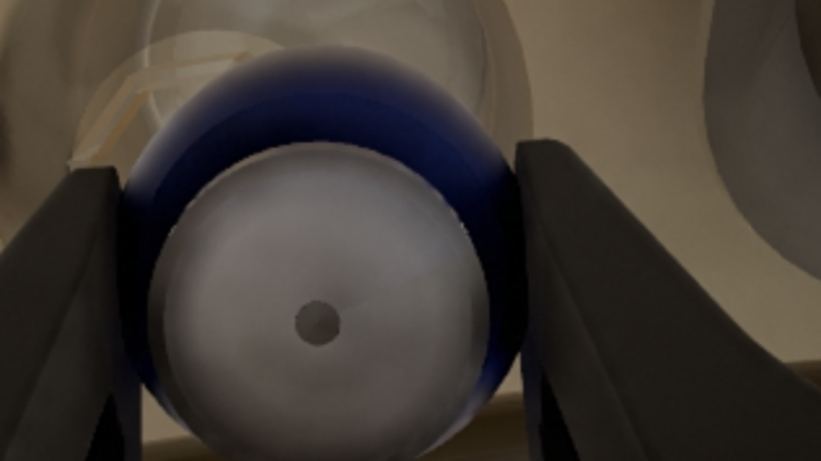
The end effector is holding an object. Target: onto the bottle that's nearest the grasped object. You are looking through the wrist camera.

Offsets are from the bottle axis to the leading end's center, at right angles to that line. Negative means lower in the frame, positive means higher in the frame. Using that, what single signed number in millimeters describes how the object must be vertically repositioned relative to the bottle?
+0.8 mm

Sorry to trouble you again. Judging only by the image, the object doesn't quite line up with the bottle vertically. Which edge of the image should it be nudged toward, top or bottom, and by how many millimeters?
Top, 0.8 mm

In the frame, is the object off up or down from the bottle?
down

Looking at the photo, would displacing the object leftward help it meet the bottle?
Yes

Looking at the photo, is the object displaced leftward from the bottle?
No

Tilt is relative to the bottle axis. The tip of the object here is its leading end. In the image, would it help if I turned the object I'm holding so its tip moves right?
Yes
